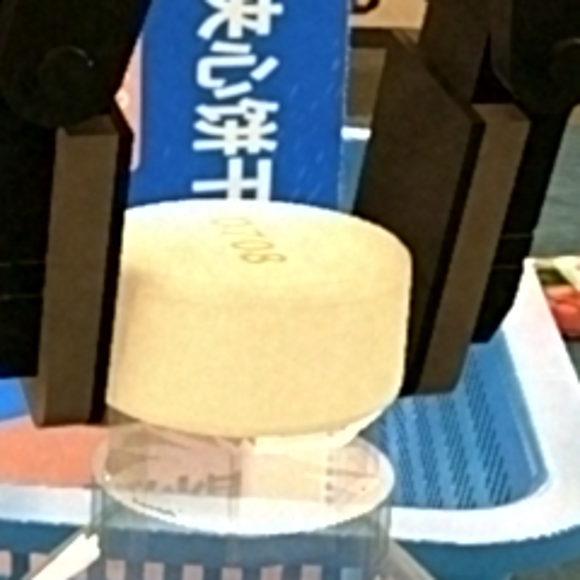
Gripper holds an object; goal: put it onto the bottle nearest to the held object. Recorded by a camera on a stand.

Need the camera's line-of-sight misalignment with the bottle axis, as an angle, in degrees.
69

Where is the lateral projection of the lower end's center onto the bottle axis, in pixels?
[245, 387]

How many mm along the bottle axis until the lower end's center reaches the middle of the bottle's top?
2 mm

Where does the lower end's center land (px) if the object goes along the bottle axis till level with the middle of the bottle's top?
[239, 393]

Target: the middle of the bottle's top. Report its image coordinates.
[245, 401]

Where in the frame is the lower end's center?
[239, 379]

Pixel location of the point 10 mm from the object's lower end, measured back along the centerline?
[244, 295]

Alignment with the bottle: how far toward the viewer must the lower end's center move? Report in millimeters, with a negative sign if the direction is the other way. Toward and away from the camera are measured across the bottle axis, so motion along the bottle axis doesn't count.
2

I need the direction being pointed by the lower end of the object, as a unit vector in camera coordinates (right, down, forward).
[-0.03, 0.95, 0.31]

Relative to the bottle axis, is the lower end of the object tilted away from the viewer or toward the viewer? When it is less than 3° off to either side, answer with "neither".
neither
